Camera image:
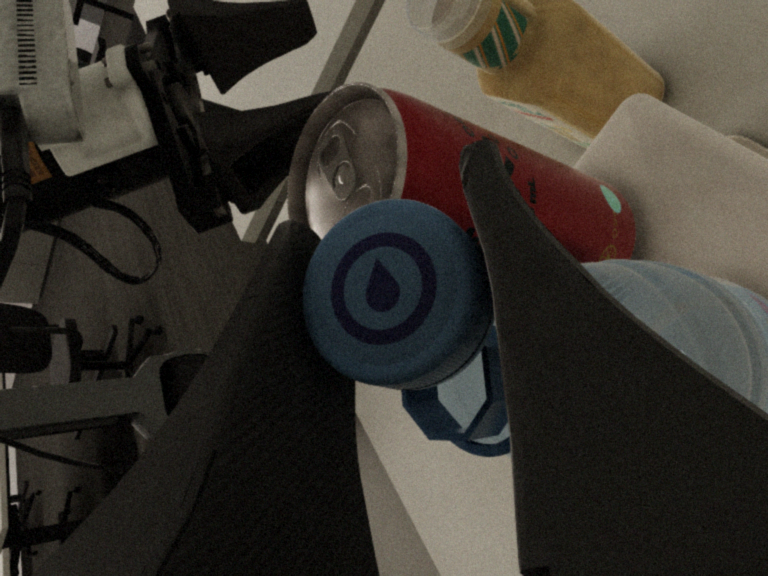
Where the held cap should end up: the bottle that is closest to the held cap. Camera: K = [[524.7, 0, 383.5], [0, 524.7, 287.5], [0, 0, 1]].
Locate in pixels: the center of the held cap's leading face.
(410, 302)
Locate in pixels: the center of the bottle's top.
(441, 378)
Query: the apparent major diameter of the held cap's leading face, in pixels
173
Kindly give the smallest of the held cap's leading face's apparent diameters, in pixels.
160
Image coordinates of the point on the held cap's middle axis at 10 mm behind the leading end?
(389, 291)
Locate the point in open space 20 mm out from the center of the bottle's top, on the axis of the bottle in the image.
(363, 383)
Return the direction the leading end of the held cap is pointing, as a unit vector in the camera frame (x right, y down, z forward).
[0.39, 0.20, 0.90]
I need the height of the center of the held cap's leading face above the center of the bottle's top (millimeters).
12.0
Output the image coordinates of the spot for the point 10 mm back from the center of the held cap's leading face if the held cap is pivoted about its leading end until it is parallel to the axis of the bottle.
(368, 298)
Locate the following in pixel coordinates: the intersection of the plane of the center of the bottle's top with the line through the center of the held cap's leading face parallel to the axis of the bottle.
(453, 305)
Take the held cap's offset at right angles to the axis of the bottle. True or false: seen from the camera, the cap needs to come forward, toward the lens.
False
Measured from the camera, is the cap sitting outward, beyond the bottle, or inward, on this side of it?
Inward
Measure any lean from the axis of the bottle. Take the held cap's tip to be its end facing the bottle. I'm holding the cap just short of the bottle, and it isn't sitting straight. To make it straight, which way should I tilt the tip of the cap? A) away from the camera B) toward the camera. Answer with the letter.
B
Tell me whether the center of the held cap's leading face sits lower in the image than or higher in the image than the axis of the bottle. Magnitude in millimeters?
14.4 mm higher
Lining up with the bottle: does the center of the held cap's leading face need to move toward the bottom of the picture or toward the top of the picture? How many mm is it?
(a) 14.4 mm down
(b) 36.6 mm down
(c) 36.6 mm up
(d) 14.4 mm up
a
